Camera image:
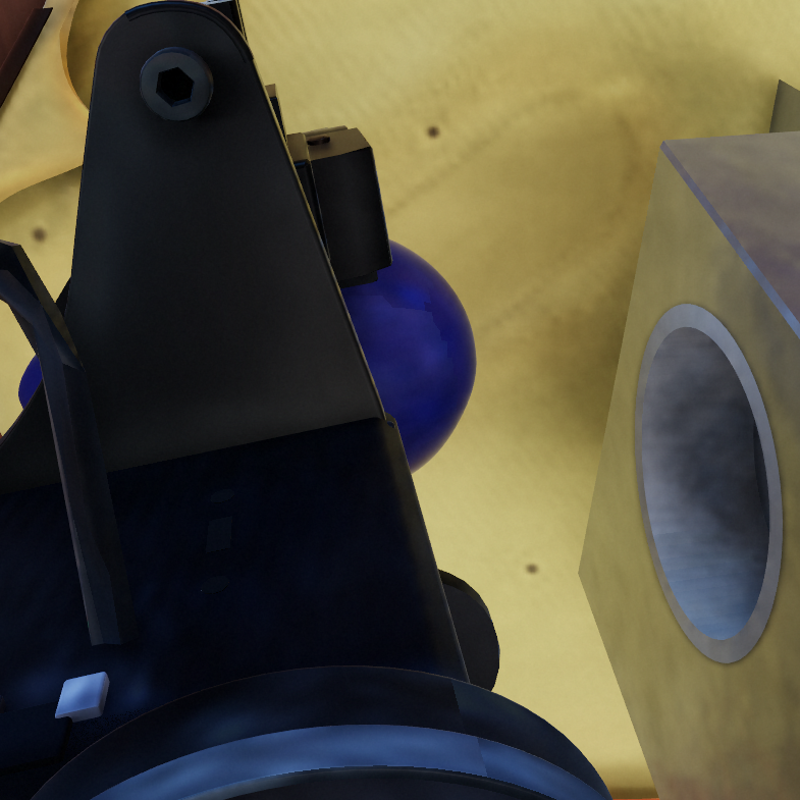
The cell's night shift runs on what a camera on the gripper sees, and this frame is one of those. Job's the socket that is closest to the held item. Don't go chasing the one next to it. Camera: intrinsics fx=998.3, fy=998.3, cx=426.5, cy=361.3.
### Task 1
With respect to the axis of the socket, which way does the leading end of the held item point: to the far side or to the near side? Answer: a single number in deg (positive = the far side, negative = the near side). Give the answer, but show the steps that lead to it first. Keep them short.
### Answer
Leading end at (473, 349)
50 mm back along its center line: (116, 389)
If it were straight, that would be at (115, 384)
The difference has a component of 1.2 px to the far side
At about 1.29 px/mm, that's 1.2 / 1.29 = 0.9 mm
Its back end leans asin(0.9 / 50) = 1° that way, so its leading end points to the near side
So: -1
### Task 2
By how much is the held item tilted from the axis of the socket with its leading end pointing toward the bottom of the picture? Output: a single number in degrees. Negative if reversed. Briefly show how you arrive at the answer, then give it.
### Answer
Leading end at (473, 349)
50 mm back along its center line: (116, 389)
If it were straight, that would be at (115, 384)
The difference has a component of 4.5 px toward the bottom of the picture
At about 7.29 px/mm, that's 4.5 / 7.29 = 0.6 mm
Its back end leans asin(0.6 / 50) = 1° that way, so its leading end points toward the top of the picture
So: -1
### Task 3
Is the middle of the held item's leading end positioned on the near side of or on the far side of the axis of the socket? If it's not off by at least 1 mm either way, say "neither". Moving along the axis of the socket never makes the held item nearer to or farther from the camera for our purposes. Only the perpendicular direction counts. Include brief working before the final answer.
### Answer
Leading end at (473, 349), socket at (695, 483)
Gap along the axis ≈ 23.0 mm
Pushed straight in, it lands at (625, 334)
Its miss has a component of 50.7 px to the far side
Scale that way ≈ 2.71 px/mm
Offset = 50.7 / 2.71 = 18.7 mm
So: far side
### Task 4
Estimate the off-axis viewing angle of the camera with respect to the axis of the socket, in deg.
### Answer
67 deg
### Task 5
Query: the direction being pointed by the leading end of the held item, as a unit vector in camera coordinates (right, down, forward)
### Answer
[0.99, -0.11, 0.13]
